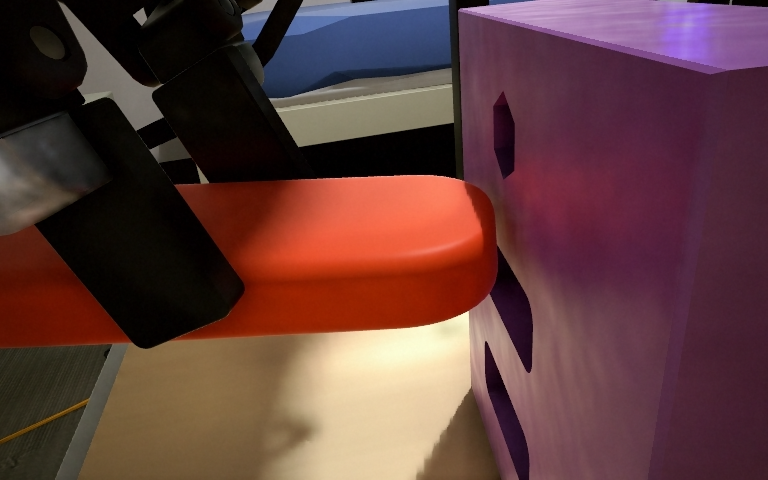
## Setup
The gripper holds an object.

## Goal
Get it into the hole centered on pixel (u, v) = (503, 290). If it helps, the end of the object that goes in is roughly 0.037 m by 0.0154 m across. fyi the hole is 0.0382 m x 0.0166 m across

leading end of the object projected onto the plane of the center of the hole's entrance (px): (508,238)
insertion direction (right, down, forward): [0.99, -0.12, 0.02]
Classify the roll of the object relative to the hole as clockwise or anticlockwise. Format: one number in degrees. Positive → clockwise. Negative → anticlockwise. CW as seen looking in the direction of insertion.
4
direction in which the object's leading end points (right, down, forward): [0.98, -0.05, -0.19]
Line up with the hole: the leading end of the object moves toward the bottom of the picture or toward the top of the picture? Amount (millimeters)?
10.2 mm down
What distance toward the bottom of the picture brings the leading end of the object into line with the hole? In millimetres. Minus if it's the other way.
10.2
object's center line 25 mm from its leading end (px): (368,245)
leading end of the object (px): (496,239)
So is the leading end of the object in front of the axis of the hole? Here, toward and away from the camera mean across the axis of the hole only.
yes
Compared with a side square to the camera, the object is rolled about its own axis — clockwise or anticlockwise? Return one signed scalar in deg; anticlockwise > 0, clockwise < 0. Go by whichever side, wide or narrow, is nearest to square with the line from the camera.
-30
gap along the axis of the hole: 2.3 mm
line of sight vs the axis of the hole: 77 deg
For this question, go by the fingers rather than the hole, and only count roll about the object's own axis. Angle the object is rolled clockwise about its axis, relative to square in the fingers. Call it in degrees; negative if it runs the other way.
3
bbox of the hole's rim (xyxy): [482, 225, 532, 372]
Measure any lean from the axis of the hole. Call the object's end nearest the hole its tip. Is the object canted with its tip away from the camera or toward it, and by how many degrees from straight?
Tip toward the camera, 12°
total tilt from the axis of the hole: 13 deg
